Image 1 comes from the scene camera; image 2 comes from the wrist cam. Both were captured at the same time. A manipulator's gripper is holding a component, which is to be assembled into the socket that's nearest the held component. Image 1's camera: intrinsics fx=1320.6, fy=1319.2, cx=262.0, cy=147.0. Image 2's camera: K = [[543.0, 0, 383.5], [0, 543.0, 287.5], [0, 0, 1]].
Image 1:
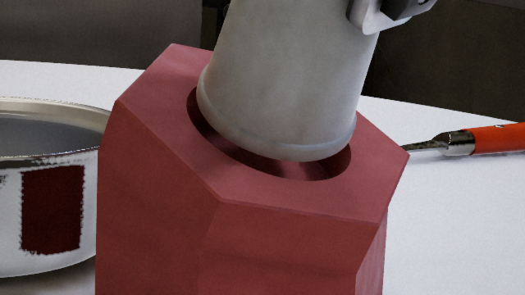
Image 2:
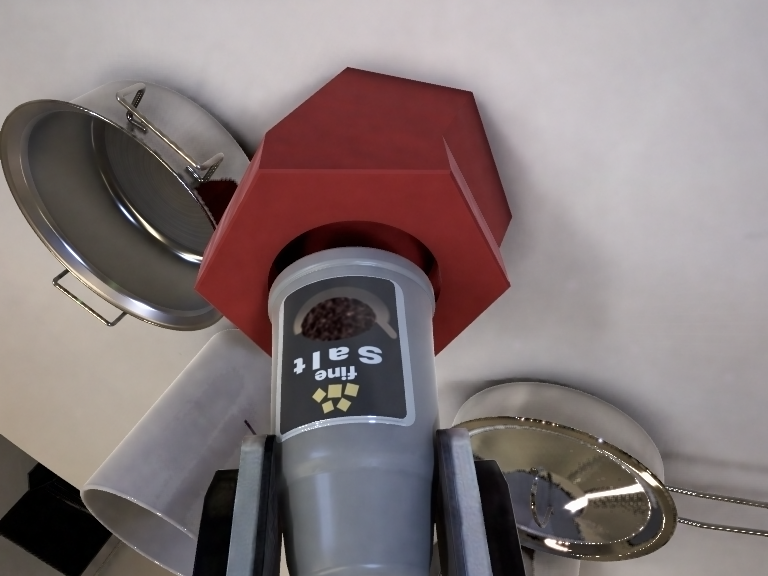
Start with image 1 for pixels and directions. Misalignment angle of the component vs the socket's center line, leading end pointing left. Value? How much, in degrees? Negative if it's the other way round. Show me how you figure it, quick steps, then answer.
Leading end at (273, 112)
30 mm back along its center line: (303, 23)
If it were straight, that would be at (312, 20)
The difference has a component of 7.2 px left
At about 3.76 px/mm, that's 7.2 / 3.76 = 1.9 mm
Its back end leans asin(1.9 / 30) = 4° that way, so its leading end points right
Final answer: -4
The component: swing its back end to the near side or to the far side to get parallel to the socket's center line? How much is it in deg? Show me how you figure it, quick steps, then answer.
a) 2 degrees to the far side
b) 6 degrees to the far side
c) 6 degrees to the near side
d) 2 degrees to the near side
Leading end at (273, 112)
30 mm back along its center line: (303, 23)
If it were straight, that would be at (312, 20)
The difference has a component of 4.8 px to the near side
At about 1.51 px/mm, that's 4.8 / 1.51 = 3.2 mm
Its back end leans asin(3.2 / 30) = 6° that way, so its leading end points to the far side
Final answer: b
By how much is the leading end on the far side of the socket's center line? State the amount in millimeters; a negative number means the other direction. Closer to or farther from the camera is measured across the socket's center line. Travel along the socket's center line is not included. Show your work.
Image 1: leading end at (273, 112), socket at (269, 127)
Image 2: leading end at (352, 299), socket at (355, 289)
Let g be the gap along the axis, d the offset away from image 1's camera, and s the offset to the right in image 1
s ≈ -0.5 mm
In image 1 it looks 4.3 mm out along the axis: 0.88 g + 0.48 d = 4.3
In image 2 it looks 2.7 mm out along the axis: 0.71 g - 0.58 d - 0.4 s = 2.7
Solving: g = 4.3 mm, d = 1.0 mm
Final answer: 1.0
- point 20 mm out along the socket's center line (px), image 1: (294, 67)
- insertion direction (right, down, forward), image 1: [-0.33, 0.81, 0.49]
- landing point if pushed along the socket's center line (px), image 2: (351, 288)
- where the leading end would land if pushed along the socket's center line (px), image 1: (268, 125)
